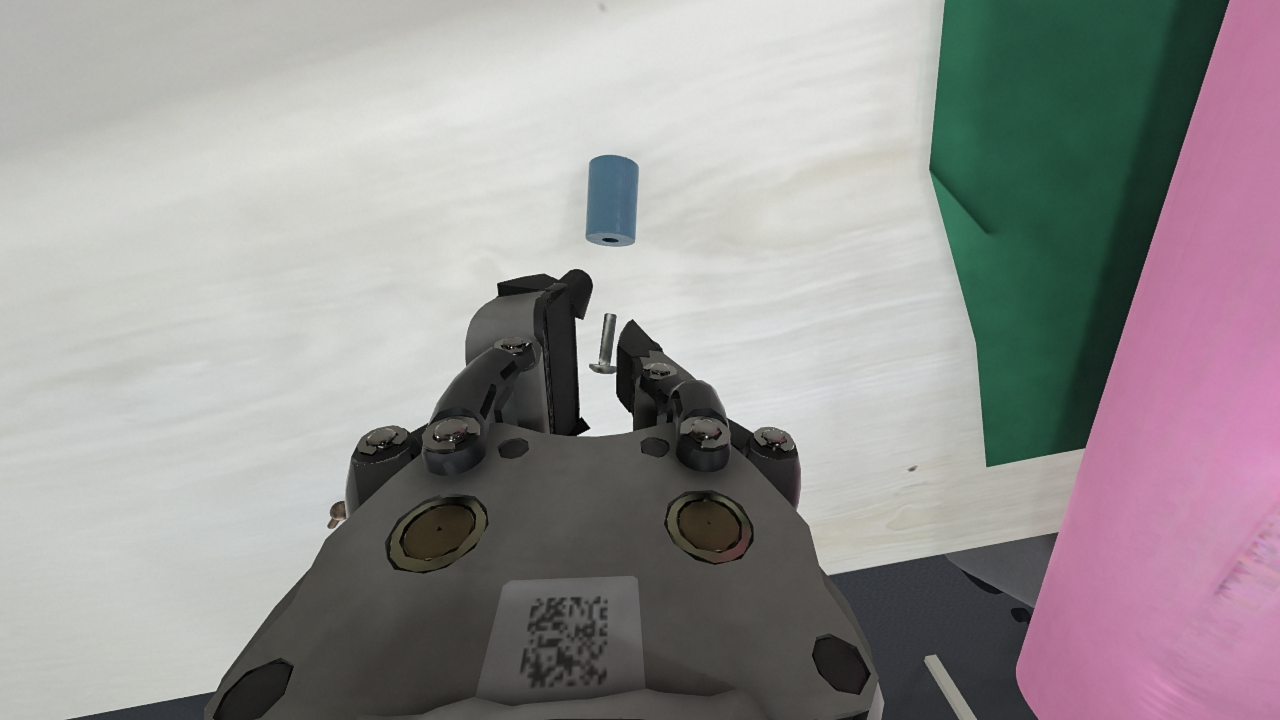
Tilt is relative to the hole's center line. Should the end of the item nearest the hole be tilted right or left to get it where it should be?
left
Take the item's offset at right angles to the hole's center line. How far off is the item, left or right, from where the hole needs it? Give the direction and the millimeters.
2 mm right
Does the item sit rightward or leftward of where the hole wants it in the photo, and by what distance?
Rightward, 2 mm
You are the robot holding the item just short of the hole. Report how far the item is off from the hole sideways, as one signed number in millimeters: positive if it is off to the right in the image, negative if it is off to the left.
+2 mm
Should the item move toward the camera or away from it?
away
